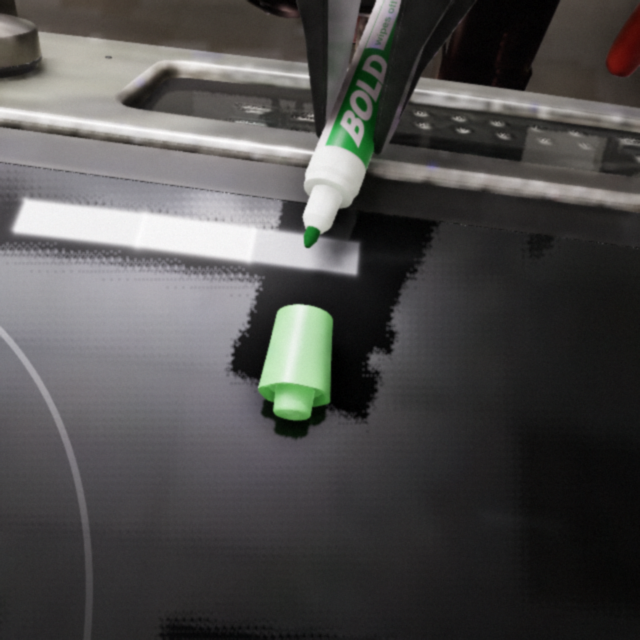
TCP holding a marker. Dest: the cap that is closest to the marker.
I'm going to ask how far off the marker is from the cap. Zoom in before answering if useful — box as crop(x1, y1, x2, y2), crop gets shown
crop(140, 130, 380, 370)
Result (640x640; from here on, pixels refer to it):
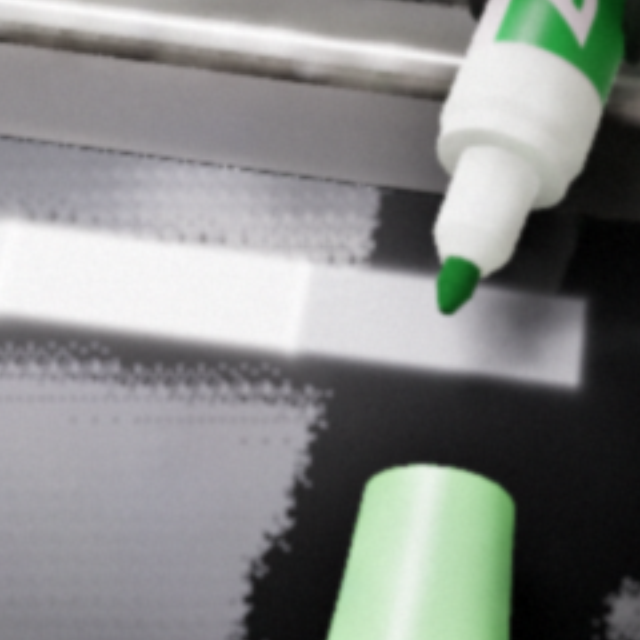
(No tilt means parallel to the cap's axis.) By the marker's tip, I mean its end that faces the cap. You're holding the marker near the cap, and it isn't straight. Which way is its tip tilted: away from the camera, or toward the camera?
away
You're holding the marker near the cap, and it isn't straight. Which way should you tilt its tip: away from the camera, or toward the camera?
toward
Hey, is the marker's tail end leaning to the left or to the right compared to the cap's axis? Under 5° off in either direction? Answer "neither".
Right
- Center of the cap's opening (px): [439, 500]
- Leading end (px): [444, 312]
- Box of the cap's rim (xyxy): [372, 468, 506, 530]
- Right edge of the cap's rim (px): [507, 510]
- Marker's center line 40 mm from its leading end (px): [557, 24]
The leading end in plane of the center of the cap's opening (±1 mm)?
No
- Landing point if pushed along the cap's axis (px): [418, 503]
